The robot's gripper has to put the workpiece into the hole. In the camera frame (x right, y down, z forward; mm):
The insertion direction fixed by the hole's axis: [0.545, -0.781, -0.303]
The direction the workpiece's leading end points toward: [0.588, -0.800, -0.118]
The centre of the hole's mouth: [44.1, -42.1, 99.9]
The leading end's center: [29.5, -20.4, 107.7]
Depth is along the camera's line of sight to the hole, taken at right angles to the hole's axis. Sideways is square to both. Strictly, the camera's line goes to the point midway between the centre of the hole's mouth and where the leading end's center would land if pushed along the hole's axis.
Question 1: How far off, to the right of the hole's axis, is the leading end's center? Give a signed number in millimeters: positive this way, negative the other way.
0.5

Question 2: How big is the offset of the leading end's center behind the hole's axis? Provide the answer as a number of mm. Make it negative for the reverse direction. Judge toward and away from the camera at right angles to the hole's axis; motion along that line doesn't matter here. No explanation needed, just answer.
-0.4

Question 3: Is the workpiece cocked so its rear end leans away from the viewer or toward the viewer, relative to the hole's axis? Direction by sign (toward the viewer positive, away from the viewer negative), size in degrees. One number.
11
